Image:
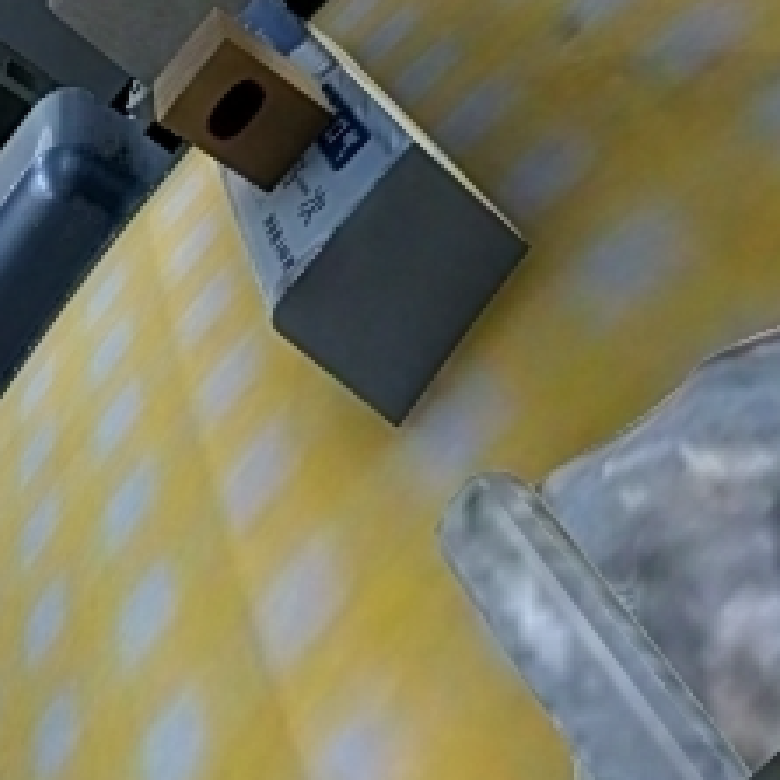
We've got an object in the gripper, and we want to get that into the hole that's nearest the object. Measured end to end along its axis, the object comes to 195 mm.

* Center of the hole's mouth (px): (236, 110)
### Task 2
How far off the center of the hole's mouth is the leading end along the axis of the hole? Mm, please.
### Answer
Hard to tell from this far: roughly 149 to 180 mm. A closer look would settle it.
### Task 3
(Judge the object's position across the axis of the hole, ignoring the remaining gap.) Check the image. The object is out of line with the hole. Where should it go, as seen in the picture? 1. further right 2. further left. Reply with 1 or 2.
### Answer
2
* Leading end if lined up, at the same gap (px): (385, 523)
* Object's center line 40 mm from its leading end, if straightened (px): (579, 718)
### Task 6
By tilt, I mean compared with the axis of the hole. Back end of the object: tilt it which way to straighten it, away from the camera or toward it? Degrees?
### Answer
Toward the camera, 12°
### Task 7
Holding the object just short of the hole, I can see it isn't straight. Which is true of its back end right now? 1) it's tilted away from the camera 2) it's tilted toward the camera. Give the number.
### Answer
1
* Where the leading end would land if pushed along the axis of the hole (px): (277, 93)
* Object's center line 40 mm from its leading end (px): (632, 734)
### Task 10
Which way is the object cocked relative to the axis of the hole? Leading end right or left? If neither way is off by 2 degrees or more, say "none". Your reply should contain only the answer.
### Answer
Left
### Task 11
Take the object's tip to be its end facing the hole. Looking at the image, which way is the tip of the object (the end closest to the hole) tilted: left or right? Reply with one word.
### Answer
left
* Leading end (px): (464, 488)
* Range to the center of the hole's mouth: 29.4 cm
